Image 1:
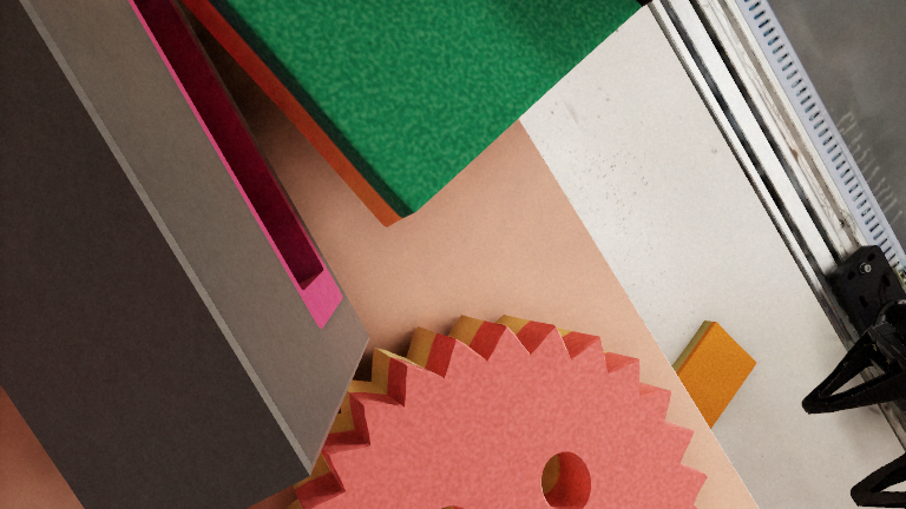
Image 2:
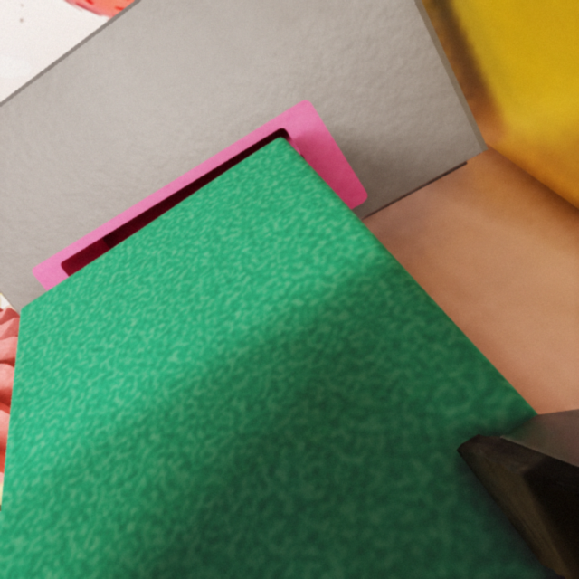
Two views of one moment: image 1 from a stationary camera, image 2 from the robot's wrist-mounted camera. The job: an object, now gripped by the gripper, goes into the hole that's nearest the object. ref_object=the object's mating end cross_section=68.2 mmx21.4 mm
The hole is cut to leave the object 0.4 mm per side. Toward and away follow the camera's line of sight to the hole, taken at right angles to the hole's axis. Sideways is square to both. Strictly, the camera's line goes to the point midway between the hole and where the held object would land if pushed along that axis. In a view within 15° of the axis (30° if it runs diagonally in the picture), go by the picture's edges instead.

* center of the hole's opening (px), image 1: (228, 132)
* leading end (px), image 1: (284, 96)
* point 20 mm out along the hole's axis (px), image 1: (315, 84)
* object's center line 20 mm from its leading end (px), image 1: (357, 42)
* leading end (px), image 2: (179, 251)
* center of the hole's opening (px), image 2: (191, 236)
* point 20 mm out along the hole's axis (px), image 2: (167, 262)
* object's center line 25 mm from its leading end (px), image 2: (201, 321)
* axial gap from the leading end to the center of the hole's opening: 13.3 mm
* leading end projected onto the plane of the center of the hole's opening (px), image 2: (193, 235)
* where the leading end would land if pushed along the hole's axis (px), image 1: (227, 128)
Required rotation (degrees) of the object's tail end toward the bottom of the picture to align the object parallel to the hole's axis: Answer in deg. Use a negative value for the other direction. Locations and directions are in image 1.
7
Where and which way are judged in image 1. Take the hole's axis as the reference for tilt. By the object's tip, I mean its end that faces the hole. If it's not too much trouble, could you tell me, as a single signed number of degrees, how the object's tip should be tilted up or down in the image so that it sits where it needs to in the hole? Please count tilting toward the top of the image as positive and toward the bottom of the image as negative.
+7°
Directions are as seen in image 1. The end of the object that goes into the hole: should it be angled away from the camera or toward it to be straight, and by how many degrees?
Away from the camera, 28°
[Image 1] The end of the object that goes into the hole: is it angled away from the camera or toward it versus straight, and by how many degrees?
Toward the camera, 28°
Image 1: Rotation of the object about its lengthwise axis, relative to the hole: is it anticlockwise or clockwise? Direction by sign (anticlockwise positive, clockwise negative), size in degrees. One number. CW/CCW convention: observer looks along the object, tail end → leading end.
-1
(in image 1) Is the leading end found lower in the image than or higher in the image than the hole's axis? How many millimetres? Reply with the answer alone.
higher, 0.8 mm
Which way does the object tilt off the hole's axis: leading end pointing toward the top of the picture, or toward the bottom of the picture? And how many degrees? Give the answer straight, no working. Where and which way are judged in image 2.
up, 15°
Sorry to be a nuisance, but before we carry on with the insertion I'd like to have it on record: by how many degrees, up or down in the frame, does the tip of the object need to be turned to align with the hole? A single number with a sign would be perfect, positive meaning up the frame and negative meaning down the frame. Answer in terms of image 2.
-15°
